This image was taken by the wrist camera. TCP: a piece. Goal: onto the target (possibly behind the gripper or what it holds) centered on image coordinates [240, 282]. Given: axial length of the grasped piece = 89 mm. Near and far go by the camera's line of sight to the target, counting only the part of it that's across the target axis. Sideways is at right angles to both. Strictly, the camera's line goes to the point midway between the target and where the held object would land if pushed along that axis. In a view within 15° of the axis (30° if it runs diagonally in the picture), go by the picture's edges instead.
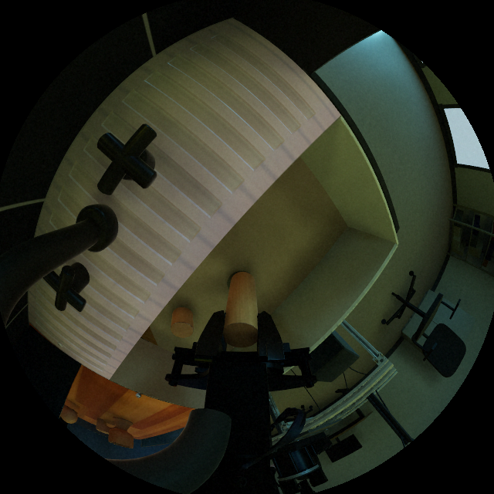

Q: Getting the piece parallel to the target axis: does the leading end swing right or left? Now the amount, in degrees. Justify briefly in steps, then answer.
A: Leading end at (242,282)
50 mm back along its center line: (241,307)
If it were straight, that would be at (255,307)
The difference has a component of 12.1 px left
At about 1.05 px/mm, that's 12.1 / 1.05 = 11.5 mm
Its back end leans asin(11.5 / 50) = 13° that way, so its leading end points right
Answer: left, 13 deg
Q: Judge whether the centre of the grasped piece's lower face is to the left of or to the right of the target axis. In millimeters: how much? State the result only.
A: right, 2.9 mm
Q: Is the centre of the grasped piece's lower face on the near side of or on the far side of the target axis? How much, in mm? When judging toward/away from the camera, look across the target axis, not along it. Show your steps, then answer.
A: Leading end at (242,282), target at (240,282)
Gap along the axis ≈ 10.8 mm
Pushed straight on, it lands at (240,278)
Its miss has a component of 3.9 px to the near side
Scale that way ≈ 0.67 px/mm
Offset = 3.9 / 0.67 = 5.8 mm
Answer: near side, 5.8 mm
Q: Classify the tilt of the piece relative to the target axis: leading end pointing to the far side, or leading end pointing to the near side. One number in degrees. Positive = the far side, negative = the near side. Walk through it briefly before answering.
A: Leading end at (242,282)
50 mm back along its center line: (241,307)
If it were straight, that would be at (255,307)
The difference has a component of 4.7 px to the near side
At about 0.78 px/mm, that's 4.7 / 0.78 = 6.0 mm
Its back end leans asin(6.0 / 50) = 7° that way, so its leading end points to the far side
Answer: 7
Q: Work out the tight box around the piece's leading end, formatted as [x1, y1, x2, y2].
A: [230, 271, 254, 292]
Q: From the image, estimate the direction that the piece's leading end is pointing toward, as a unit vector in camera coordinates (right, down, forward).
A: [0.00, -0.29, 0.96]
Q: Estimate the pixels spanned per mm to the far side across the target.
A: 0.7
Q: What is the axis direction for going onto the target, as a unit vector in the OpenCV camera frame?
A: [-0.26, -0.31, 0.91]
